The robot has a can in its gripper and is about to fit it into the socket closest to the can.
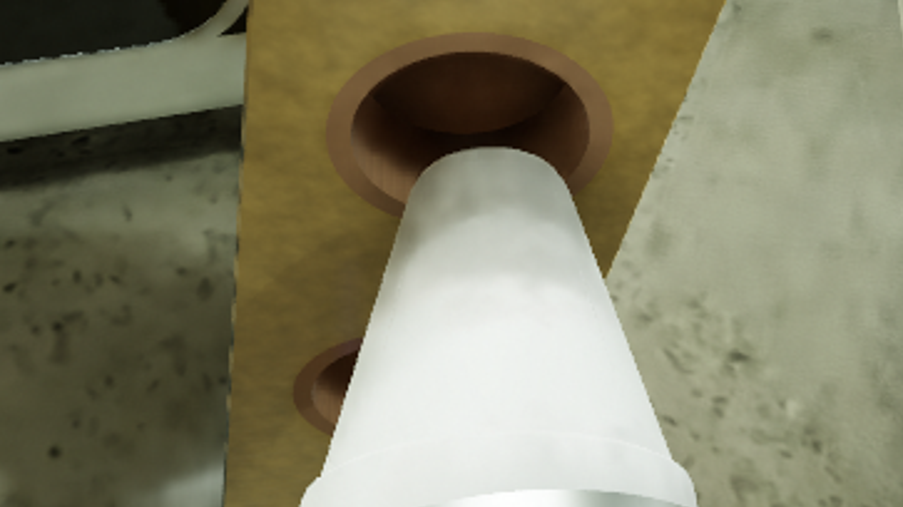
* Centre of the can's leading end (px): [488, 182]
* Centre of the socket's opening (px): [471, 139]
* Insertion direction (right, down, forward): [-0.10, -0.69, 0.72]
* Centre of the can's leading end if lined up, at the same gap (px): [473, 161]
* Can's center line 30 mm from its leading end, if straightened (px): [507, 414]
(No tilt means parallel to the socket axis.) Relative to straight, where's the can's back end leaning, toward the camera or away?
It's leaning away from the camera.
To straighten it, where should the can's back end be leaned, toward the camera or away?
It should be leaned toward the camera.
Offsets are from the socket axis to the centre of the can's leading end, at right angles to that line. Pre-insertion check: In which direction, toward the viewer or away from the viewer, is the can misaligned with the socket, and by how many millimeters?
Away from the viewer, 3.7 mm
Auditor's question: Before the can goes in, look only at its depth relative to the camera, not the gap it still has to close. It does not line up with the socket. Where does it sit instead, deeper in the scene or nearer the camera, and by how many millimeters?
Deeper in the scene, 3.7 mm
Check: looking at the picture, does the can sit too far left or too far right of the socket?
Too far right
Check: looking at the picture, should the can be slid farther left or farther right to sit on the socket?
Farther left
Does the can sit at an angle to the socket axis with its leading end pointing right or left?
Right
